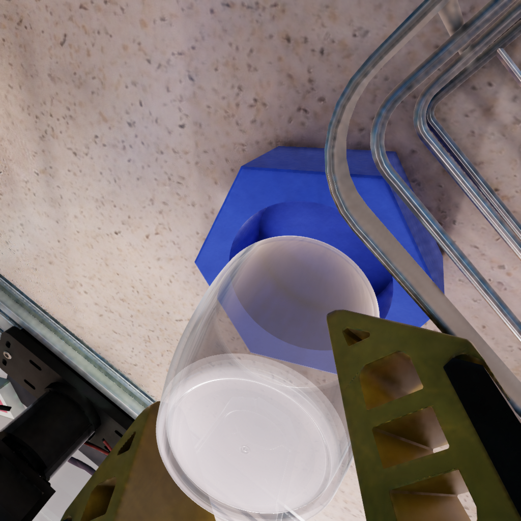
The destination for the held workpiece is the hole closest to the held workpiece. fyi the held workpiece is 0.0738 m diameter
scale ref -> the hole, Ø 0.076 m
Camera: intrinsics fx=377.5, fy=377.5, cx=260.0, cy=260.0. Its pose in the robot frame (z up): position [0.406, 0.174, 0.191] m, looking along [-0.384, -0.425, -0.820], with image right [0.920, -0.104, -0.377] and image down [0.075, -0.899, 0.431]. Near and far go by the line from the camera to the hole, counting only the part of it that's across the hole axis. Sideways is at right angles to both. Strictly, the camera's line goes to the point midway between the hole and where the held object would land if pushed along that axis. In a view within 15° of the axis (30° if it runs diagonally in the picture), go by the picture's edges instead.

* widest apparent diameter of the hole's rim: 171 px
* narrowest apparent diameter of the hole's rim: 141 px
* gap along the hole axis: 12.5 mm
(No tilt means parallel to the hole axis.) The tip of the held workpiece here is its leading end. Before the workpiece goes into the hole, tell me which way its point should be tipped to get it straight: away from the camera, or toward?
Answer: Toward
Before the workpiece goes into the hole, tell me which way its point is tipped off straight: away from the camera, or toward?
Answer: Away
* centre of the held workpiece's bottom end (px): [291, 317]
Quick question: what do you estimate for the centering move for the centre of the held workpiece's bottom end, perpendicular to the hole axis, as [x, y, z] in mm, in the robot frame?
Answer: [2.7, 11.2, 0.0]
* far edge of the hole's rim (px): [273, 336]
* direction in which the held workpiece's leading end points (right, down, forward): [0.23, -0.27, 0.94]
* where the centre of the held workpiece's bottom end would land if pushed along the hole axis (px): [300, 302]
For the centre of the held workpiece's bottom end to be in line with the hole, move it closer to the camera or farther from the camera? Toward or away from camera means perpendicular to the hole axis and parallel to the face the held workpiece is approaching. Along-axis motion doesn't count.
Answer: closer
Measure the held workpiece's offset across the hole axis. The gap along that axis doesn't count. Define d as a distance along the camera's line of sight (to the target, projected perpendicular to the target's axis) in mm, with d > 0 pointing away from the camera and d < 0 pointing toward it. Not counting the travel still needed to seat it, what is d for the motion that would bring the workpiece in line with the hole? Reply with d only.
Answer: -11.2
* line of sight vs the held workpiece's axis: 26°
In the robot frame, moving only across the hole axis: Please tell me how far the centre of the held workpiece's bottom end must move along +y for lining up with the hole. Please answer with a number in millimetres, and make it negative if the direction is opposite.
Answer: 11.2
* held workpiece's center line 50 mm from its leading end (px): [268, 382]
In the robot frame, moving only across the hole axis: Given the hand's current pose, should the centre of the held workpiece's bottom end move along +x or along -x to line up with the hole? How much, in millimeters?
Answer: +x, 2.7 mm
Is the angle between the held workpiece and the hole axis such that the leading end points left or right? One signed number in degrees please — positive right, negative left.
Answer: -4
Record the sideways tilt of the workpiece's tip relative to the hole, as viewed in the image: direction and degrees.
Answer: Left, 4°
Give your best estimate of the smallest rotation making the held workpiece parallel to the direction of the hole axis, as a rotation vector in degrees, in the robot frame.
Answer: [10, -10, 0]
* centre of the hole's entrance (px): [304, 282]
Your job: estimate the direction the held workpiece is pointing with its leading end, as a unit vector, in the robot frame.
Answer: [-0.17, -0.18, -0.97]
